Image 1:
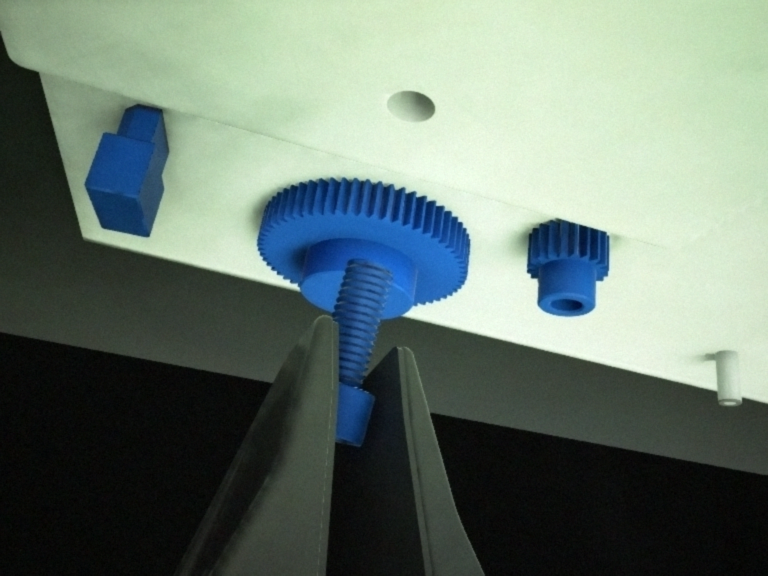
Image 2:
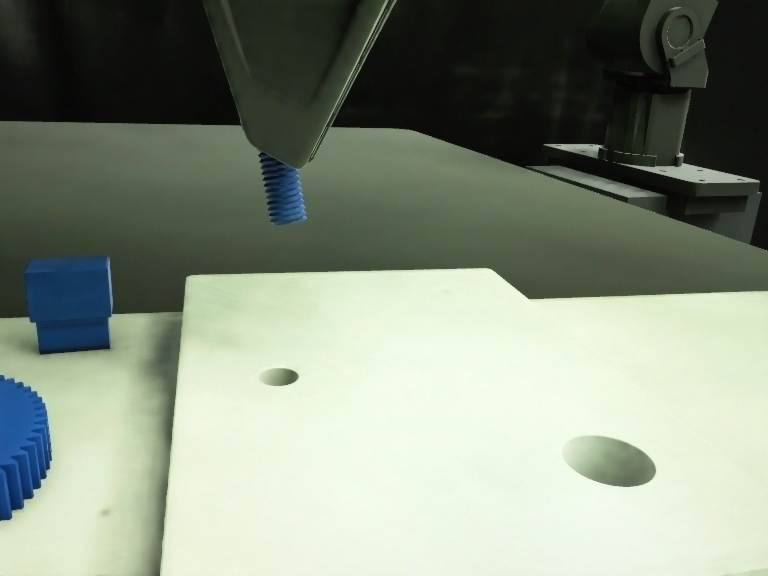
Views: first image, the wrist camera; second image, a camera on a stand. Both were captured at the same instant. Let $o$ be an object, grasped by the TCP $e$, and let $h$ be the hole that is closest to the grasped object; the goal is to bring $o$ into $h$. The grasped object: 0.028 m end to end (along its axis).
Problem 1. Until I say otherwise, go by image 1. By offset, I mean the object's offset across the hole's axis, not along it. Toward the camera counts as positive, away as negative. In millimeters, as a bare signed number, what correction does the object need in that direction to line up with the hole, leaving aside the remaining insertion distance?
-3.0
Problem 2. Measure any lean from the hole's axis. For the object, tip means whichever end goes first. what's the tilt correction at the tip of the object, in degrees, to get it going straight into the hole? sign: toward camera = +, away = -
-8°
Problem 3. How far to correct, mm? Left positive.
-2.5 mm
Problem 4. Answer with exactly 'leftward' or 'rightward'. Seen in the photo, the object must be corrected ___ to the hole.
rightward
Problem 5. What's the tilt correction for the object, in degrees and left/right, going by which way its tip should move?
7° left
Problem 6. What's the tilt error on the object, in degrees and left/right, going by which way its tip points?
7° right
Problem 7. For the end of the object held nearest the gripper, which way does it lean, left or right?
left
